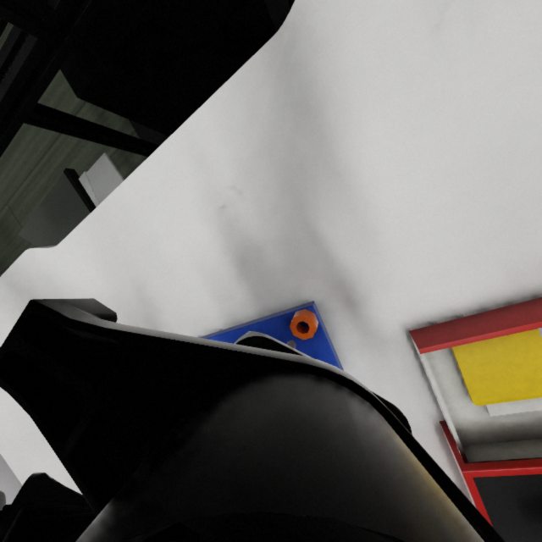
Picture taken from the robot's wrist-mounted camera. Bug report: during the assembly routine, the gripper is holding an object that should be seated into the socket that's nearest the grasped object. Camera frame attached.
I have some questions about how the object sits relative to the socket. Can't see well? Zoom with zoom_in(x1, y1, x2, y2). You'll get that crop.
zoom_in(250, 280, 350, 380)
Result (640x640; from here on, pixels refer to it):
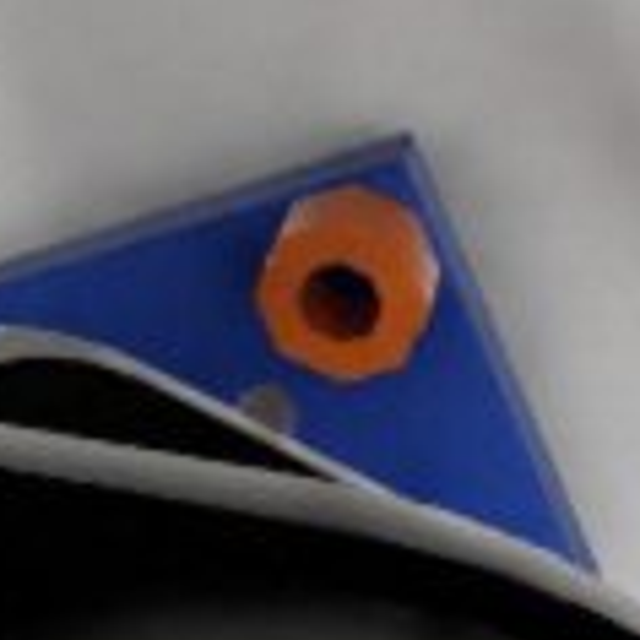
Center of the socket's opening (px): [339, 302]
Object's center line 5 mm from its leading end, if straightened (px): [261, 418]
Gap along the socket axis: 10.8 mm
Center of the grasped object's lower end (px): [270, 395]
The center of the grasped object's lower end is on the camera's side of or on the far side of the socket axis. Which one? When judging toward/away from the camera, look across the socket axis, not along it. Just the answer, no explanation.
Far side
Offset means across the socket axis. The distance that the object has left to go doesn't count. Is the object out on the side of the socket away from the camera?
Yes
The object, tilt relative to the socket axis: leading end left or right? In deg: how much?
Can't tell exactly from this view: somewhere between 15° left and 13° right. A closer look or another angle would help.
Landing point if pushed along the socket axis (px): [288, 351]
